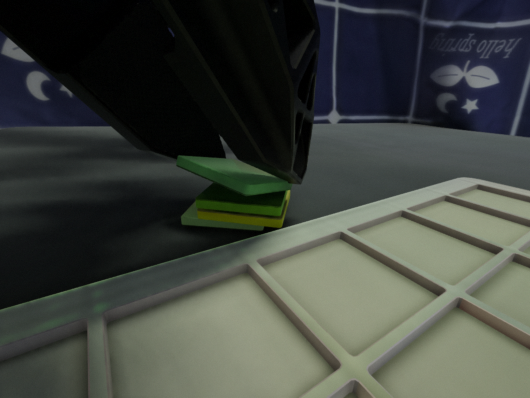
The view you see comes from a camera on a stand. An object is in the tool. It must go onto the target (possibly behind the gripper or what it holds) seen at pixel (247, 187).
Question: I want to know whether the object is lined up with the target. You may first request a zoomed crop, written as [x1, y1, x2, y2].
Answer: [80, 20, 330, 270]
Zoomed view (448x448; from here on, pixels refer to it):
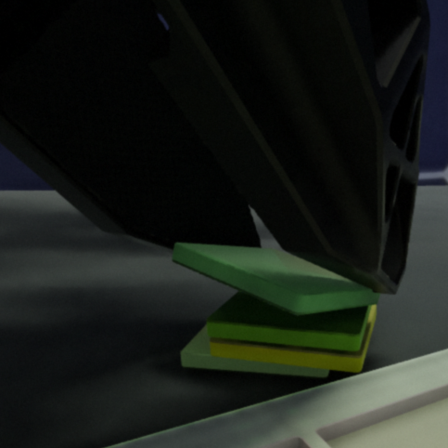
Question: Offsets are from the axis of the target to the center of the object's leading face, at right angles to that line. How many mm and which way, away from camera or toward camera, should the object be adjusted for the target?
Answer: 6 mm away from the camera.
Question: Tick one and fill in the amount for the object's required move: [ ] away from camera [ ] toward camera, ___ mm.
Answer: Away from camera, 6 mm
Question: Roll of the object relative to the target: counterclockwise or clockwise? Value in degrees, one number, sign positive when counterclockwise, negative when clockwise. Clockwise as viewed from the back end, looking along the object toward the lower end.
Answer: -23
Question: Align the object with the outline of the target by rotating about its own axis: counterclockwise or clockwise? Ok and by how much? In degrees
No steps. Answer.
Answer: 23° counterclockwise
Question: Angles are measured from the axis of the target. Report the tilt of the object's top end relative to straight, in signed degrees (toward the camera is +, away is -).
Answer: -5°
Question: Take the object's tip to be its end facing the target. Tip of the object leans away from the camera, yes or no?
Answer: No
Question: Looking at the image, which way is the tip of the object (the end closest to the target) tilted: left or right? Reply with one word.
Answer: left
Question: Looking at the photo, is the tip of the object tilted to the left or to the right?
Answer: To the left.
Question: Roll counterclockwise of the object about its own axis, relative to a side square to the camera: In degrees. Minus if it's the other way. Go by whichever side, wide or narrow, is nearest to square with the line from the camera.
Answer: -35
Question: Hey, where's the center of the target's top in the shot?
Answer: (299, 300)
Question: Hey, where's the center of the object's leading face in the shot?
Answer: (280, 284)
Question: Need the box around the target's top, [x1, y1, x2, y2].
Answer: [203, 276, 375, 334]
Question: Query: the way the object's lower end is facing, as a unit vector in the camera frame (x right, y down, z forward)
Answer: [-0.25, 0.93, 0.25]
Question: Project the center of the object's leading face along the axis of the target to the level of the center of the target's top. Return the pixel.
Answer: (281, 311)
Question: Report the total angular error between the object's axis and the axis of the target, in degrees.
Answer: 14
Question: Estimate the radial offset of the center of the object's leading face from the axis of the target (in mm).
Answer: 7
